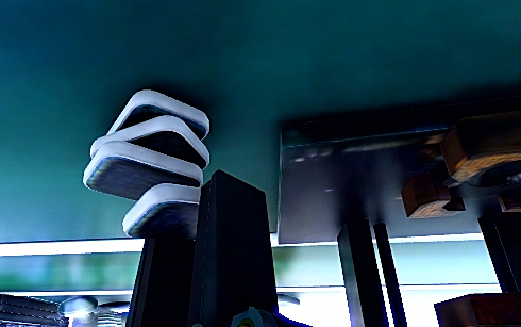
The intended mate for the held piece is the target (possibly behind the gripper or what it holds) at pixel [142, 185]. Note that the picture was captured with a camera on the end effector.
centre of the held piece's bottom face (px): [183, 202]
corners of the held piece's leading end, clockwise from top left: [157, 178], [241, 190], [202, 219], [126, 213]
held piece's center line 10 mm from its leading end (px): [187, 223]
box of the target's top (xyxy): [84, 156, 200, 207]
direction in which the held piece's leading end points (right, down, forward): [-0.17, -0.90, 0.39]
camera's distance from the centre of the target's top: 15.2 cm
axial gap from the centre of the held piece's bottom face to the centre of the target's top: 8.4 mm
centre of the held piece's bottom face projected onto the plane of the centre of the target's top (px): [183, 184]
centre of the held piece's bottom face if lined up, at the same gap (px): [141, 202]

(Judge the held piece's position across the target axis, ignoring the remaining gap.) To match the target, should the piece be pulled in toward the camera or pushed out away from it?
Pushed out

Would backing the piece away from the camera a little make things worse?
No

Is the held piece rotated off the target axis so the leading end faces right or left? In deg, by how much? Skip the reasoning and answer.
left, 10°

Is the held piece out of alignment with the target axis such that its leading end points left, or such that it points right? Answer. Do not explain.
left

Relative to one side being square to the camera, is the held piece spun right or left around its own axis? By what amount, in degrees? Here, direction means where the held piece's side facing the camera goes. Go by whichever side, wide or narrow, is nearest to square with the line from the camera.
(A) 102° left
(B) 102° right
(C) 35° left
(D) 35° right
D

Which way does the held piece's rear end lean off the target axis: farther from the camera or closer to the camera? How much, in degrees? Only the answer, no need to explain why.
closer, 3°
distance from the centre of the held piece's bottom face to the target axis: 18.4 mm
